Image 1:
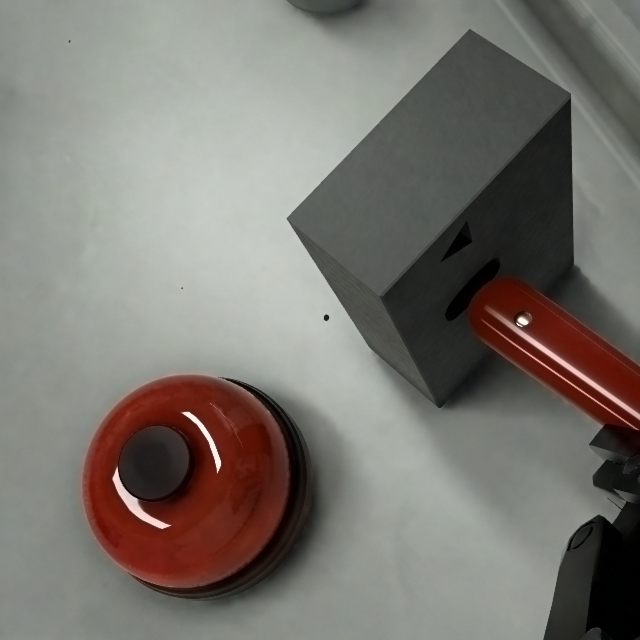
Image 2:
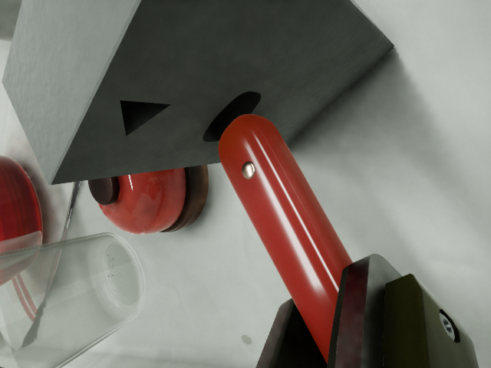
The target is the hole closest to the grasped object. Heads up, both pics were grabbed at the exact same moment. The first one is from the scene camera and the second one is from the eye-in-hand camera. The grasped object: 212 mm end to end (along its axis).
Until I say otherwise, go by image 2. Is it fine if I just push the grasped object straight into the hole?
No. Swing the grasped object's rear end 5° right and 8° to the far side, pivoting on its leading end. Then slide it straight in.

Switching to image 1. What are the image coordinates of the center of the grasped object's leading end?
(478, 293)

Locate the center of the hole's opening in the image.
(473, 289)

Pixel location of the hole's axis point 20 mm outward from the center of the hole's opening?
(531, 335)

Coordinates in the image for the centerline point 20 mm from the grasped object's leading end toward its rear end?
(535, 335)

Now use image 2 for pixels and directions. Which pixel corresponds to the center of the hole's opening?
(231, 118)

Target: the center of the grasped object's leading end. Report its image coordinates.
(235, 123)

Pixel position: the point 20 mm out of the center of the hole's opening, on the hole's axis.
(269, 174)

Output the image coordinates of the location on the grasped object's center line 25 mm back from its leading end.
(275, 196)

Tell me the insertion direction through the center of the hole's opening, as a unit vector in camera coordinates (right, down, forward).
[-0.52, -0.82, 0.24]

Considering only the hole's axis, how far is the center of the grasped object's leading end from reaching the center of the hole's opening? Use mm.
2 mm

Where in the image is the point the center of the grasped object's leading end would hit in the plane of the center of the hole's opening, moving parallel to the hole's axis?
(232, 118)

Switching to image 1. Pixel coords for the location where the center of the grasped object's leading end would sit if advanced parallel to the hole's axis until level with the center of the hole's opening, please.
(473, 289)

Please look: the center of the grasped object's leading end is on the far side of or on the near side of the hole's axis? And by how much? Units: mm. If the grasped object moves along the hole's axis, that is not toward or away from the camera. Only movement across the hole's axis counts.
0 mm

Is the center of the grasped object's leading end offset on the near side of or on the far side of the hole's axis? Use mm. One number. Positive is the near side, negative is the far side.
0
